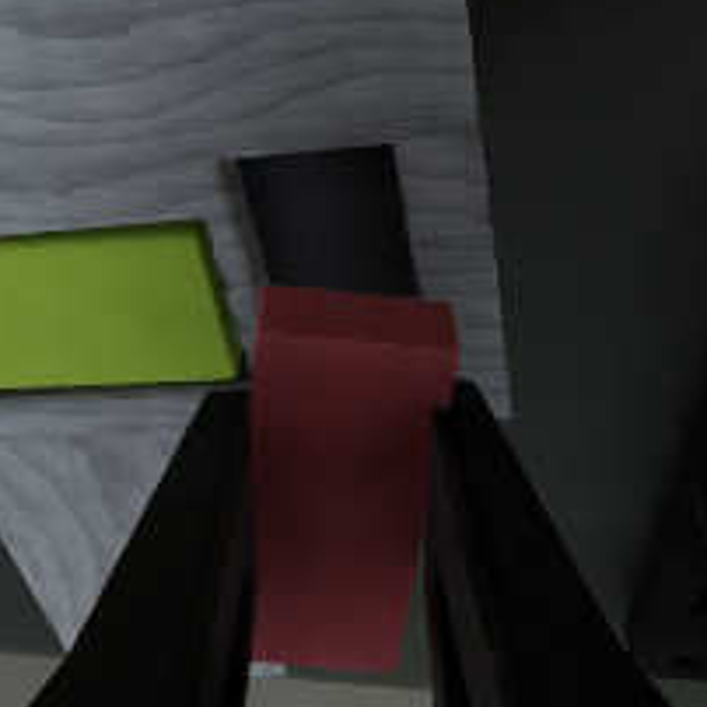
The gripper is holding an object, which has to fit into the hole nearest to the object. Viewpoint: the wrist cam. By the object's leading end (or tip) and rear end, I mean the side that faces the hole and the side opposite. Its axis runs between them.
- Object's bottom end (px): (332, 458)
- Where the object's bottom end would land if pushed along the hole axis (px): (342, 281)
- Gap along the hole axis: 25.0 mm
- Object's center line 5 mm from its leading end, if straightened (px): (329, 503)

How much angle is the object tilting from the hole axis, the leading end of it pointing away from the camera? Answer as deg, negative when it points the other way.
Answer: 11

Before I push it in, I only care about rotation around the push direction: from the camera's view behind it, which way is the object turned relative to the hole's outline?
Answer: Clockwise

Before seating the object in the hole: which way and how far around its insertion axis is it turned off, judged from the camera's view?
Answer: clockwise 16°

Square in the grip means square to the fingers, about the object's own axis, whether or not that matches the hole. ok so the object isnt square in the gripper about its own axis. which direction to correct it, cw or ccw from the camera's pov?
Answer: ccw

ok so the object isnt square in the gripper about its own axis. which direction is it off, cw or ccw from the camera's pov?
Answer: cw
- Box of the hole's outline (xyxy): [211, 144, 438, 410]

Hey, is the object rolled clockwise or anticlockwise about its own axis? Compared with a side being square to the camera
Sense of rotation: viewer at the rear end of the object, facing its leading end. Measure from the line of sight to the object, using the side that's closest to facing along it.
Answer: Clockwise
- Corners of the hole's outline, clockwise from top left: (211, 161), (395, 144), (438, 401), (284, 410)
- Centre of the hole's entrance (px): (334, 291)

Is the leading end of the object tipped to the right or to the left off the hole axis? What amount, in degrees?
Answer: 3° left

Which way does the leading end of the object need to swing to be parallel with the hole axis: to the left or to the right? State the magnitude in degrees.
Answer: 3° right
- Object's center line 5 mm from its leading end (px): (332, 497)
